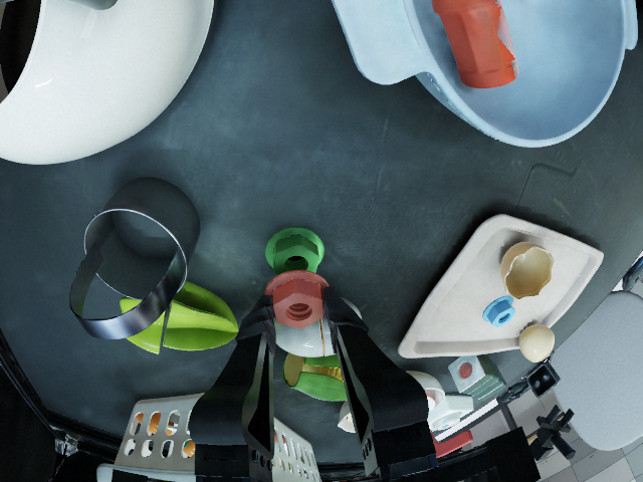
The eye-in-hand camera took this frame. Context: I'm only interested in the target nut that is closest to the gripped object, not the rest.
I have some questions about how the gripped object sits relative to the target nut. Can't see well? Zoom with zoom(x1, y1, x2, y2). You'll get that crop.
zoom(240, 230, 360, 350)
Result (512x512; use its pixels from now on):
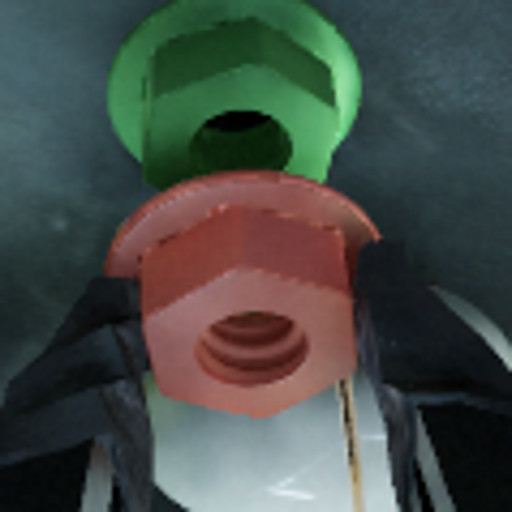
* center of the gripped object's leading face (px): [244, 271]
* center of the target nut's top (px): [240, 150]
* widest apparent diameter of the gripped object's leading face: 280 px
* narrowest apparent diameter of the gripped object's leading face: 196 px
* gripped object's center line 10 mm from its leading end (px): [250, 330]
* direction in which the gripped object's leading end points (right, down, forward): [-0.13, -0.57, 0.81]
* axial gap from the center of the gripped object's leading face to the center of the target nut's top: 13.7 mm
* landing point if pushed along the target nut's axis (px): [237, 197]
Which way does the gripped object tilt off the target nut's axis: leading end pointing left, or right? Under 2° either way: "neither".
neither
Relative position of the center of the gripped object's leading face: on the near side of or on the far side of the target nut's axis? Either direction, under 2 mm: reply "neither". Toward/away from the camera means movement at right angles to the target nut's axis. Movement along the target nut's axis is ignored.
far side
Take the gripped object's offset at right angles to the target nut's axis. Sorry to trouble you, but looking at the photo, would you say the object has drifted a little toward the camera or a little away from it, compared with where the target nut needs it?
away
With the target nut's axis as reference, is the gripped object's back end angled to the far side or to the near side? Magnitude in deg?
1° to the near side
